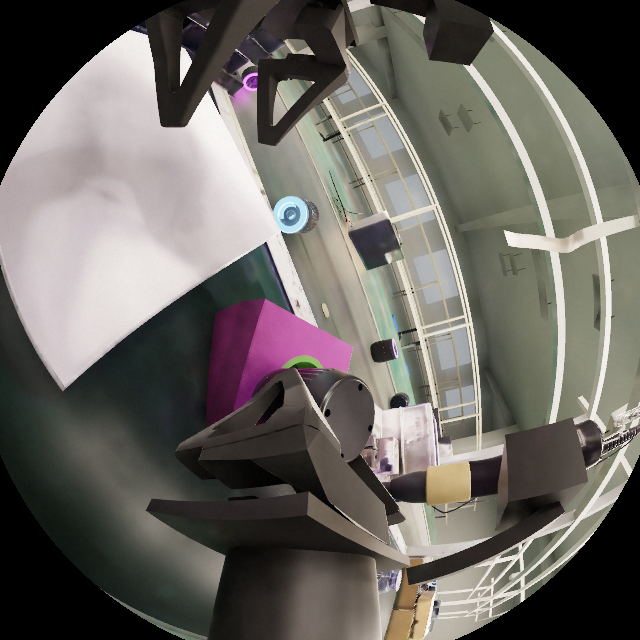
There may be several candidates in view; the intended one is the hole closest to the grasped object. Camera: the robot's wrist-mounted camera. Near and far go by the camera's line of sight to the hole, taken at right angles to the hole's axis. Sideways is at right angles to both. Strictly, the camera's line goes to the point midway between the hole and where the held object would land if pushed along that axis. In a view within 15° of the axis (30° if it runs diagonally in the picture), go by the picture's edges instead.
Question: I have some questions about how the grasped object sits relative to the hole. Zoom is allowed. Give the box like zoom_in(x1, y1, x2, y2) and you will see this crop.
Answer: zoom_in(130, 240, 390, 500)
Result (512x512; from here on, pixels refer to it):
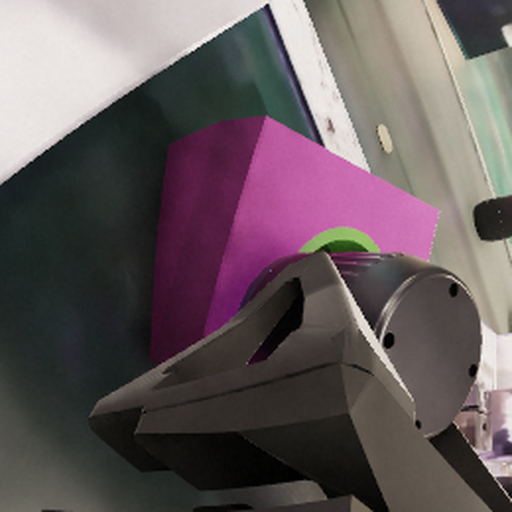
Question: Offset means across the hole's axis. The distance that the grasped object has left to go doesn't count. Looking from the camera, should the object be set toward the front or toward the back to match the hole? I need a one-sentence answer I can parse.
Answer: It should be set toward the back.
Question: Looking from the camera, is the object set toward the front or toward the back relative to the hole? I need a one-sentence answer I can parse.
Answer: It is set toward the front.
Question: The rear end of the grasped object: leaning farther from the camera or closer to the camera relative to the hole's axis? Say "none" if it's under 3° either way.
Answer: Closer
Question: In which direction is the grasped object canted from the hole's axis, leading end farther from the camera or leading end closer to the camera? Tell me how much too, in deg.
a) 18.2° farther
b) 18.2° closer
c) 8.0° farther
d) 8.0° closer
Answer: c
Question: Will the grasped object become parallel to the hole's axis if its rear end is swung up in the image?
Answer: No
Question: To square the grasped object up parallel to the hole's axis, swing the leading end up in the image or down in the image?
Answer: Up
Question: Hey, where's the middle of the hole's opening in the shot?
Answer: (337, 307)
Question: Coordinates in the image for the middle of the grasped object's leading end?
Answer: (300, 327)
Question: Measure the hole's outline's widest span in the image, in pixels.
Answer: 137
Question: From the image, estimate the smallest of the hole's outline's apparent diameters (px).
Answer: 94
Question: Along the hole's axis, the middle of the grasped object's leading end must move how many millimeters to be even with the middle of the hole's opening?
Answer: 9 mm
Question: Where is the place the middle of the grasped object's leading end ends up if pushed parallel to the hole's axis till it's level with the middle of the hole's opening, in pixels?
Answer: (285, 321)
